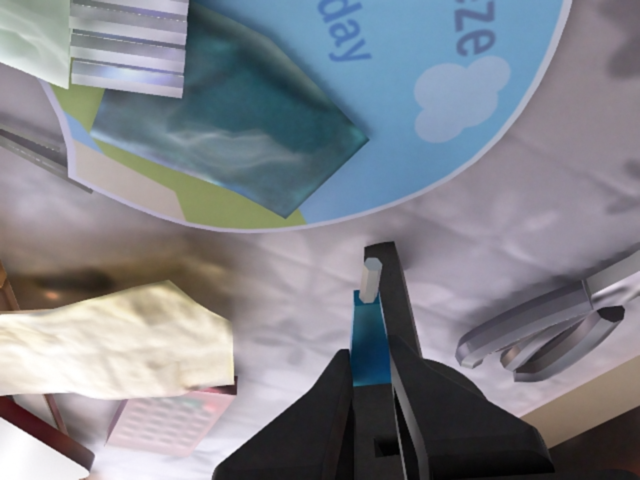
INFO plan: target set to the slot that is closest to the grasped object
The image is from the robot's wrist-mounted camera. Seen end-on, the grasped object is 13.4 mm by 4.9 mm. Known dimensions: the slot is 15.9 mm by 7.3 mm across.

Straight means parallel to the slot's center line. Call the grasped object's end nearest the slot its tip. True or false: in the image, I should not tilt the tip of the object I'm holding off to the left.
True
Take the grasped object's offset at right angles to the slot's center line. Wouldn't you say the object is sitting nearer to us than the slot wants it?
No
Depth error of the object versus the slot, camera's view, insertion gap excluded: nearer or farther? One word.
farther
